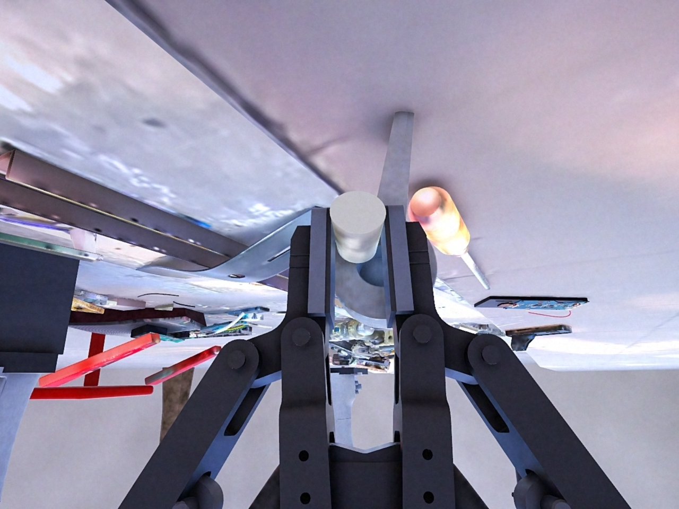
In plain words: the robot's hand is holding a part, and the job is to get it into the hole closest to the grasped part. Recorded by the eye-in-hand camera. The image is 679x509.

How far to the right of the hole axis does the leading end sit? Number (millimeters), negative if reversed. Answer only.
-9.4
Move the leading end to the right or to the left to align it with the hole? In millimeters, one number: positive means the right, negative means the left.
9.4
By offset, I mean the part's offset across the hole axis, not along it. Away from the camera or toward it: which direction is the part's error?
Away from the camera.
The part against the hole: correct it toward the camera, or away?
toward the camera
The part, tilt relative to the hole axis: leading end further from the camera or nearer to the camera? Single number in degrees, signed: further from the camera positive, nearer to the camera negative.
0.8
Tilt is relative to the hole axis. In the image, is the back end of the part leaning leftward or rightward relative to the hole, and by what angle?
Rightward, 4.4°
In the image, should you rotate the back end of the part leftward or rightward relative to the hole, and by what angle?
Leftward, 4.4°
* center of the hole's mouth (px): (381, 265)
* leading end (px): (356, 248)
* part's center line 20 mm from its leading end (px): (357, 231)
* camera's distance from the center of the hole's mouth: 16.8 cm
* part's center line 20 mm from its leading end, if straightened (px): (353, 231)
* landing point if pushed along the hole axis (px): (357, 249)
